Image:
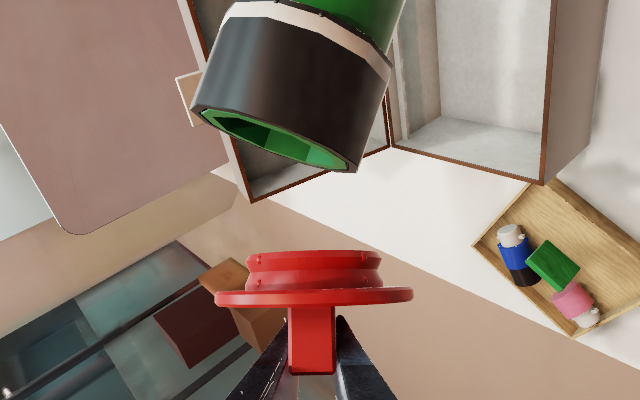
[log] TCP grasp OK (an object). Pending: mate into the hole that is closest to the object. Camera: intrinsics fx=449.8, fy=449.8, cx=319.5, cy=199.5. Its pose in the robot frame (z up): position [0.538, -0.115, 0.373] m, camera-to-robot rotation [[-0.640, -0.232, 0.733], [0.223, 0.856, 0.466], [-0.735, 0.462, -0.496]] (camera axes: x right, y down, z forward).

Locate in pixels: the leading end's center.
(313, 255)
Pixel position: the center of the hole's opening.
(275, 142)
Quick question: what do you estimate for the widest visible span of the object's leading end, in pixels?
135 px
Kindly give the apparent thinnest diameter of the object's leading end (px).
9 px
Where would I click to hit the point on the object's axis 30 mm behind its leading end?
(316, 358)
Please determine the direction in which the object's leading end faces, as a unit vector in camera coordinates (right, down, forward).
[-0.03, -0.98, 0.18]
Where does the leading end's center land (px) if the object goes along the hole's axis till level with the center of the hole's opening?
(347, 158)
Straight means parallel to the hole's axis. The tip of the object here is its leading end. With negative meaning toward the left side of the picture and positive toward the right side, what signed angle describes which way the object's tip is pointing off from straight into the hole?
-20.2°
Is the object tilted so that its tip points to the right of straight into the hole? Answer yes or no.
no
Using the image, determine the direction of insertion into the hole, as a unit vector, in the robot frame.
[0.06, -0.70, -0.71]
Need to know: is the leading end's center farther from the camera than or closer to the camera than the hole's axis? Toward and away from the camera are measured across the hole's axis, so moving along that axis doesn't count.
Closer
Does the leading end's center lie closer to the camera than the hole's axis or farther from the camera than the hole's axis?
Closer
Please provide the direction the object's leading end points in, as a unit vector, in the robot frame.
[0.38, -0.76, -0.53]
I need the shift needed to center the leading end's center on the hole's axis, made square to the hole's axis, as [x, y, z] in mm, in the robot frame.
[30.3, -3.0, 5.4]
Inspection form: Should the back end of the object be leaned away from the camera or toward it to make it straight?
The back end should be leaned 8.5° away from the camera.
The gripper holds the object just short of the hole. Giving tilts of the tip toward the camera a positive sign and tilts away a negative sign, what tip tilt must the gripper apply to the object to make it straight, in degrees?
+8.5°
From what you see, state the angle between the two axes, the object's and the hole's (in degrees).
21.8°
